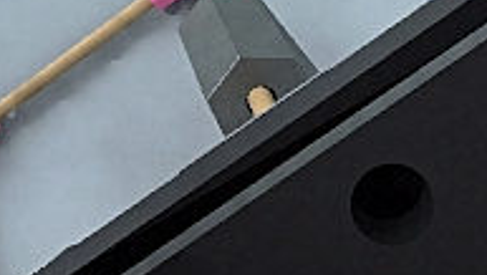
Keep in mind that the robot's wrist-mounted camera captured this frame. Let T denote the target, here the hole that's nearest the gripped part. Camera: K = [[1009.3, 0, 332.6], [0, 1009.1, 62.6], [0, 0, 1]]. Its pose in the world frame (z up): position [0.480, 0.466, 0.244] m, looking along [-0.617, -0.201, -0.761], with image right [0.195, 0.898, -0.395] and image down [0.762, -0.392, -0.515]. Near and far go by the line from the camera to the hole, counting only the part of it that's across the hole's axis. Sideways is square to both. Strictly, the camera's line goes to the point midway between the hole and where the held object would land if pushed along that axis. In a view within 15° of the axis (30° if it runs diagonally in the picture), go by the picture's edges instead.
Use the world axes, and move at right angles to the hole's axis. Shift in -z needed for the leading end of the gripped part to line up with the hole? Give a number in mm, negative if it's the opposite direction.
3
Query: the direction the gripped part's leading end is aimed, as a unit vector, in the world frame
[-0.94, -0.25, -0.25]
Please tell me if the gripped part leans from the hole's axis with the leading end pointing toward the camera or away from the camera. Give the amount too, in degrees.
Unclear from this view: somewhere between 26.0° toward and 22.0° away. A closer look or another angle would help.
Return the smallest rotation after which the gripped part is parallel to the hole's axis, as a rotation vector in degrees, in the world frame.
[1, -4, 1]
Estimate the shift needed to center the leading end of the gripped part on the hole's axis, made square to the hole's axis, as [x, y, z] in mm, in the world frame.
[1.0, -0.3, -2.7]
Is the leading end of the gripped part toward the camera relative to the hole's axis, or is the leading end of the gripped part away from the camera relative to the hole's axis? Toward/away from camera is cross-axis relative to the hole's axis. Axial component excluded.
Toward
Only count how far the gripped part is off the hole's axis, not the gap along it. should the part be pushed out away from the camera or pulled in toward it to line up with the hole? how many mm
pushed out away from the camera, 3 mm
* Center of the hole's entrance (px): [261, 101]
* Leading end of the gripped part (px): [258, 96]
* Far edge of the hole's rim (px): [267, 113]
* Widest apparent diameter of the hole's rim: 34 px
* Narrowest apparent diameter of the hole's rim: 28 px
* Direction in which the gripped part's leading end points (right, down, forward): [-0.31, -0.49, 0.82]
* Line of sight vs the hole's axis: 31.5°
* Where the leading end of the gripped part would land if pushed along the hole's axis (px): [256, 90]
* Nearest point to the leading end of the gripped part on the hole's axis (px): [264, 106]
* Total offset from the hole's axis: 3 mm
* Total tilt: 3.8°
